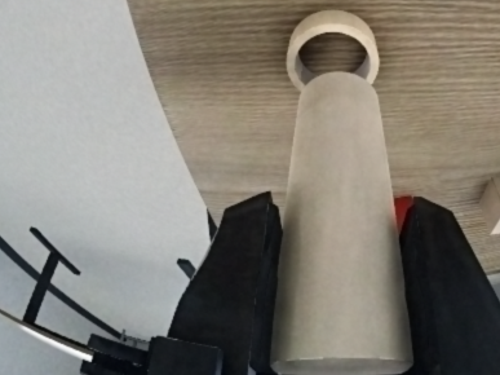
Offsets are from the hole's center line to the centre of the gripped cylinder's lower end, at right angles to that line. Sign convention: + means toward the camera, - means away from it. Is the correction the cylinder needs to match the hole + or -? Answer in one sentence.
The correction is -.

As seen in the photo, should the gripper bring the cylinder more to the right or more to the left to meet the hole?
It should bring it more to the left.

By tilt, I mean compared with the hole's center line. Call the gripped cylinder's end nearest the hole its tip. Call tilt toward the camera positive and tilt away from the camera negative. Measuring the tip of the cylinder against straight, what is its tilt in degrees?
-2°

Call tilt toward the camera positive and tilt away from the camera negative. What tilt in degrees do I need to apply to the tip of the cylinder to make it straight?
+2°

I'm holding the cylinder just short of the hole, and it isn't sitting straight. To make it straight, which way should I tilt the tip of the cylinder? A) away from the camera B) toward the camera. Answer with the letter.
B
